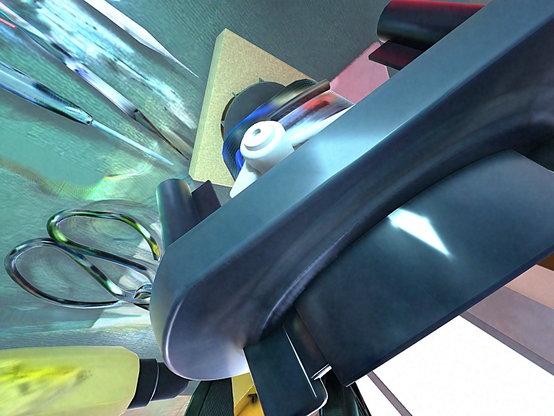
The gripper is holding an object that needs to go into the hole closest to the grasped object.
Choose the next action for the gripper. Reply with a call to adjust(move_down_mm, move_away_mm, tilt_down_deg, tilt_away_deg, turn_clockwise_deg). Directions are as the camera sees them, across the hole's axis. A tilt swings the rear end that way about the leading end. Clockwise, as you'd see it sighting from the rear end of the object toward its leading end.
adjust(6.1, 7.8, -21, -2, 0)
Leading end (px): (260, 122)
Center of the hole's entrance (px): (255, 129)
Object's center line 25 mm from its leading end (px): (272, 135)
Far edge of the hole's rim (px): (286, 131)
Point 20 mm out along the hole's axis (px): (264, 130)
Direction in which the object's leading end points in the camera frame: [-0.43, -0.65, 0.62]
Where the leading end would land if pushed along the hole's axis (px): (248, 121)
